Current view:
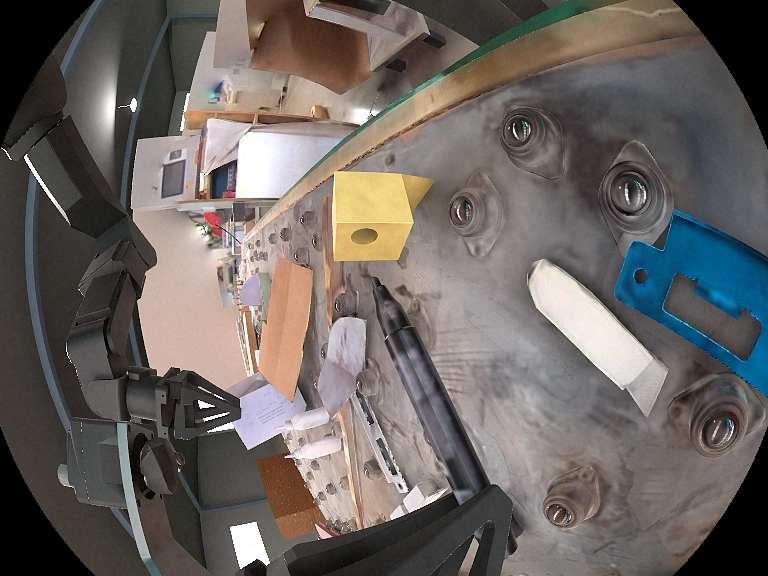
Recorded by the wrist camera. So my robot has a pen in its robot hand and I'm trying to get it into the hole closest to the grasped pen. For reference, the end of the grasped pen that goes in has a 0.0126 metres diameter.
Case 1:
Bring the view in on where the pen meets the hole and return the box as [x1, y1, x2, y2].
[240, 170, 460, 390]
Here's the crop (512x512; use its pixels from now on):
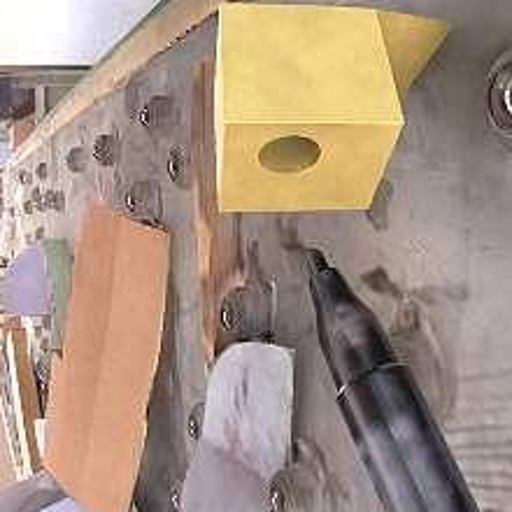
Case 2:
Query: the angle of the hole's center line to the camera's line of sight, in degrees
54°
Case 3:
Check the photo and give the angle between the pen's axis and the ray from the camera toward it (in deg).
63°
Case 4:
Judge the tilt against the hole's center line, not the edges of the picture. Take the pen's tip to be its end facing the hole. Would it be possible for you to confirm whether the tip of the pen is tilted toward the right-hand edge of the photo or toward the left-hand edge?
It is tilted toward the left-hand edge.
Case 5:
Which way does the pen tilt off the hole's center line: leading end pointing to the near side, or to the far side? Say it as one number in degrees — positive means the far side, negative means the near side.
1
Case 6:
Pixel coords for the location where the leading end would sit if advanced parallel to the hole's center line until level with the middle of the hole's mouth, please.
(299, 157)
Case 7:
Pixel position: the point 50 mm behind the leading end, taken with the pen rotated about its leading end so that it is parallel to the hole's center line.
(344, 501)
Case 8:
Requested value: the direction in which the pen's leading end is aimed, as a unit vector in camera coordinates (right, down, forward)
[-0.39, -0.82, 0.42]
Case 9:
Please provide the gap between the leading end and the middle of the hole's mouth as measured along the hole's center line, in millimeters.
23 mm
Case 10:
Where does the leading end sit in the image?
(310, 249)
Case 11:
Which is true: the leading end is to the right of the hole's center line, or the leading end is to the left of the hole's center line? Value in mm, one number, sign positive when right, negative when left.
2
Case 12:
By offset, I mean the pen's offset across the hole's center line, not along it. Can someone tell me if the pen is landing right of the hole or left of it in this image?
It's landing right of it.
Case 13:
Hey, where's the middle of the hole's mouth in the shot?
(289, 155)
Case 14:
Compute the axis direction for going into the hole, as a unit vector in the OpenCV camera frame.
[-0.13, -0.89, 0.43]
